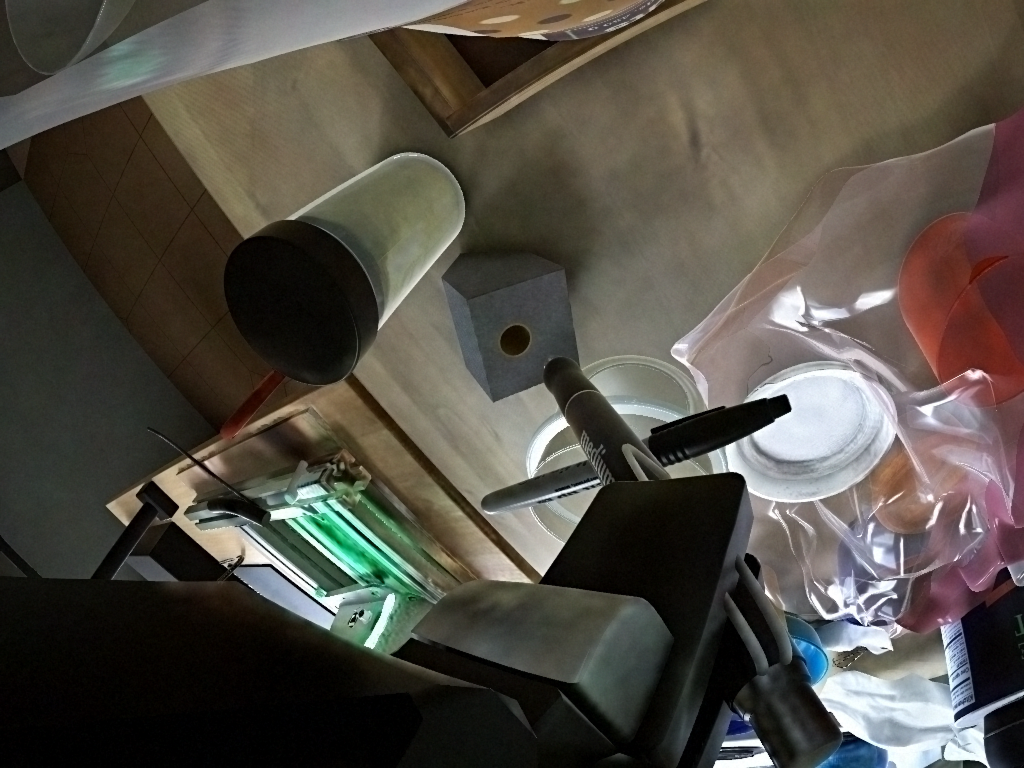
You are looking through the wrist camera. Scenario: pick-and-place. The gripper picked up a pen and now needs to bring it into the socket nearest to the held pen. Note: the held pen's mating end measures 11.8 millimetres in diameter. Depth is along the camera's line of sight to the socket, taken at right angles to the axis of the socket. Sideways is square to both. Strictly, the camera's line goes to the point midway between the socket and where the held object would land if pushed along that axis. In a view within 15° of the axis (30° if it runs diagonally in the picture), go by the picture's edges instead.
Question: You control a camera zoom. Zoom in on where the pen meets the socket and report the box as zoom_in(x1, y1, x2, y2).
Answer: zoom_in(450, 280, 650, 480)
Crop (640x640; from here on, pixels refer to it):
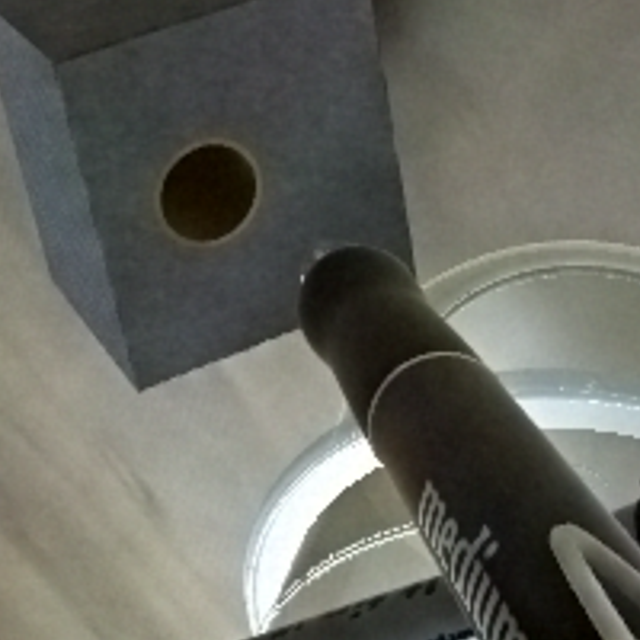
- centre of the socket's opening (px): [208, 193]
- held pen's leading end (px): [320, 252]
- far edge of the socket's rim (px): [242, 222]
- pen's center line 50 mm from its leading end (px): [432, 411]
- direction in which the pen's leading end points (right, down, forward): [-0.10, -0.29, 0.95]
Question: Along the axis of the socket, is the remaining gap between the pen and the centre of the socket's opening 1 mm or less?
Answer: no
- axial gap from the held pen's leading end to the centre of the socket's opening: 25.4 mm
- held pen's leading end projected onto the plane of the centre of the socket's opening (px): [229, 176]
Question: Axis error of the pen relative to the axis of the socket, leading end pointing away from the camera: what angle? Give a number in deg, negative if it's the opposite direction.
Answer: 18
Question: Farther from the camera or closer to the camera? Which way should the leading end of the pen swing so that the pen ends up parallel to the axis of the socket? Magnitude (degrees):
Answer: closer, 18°
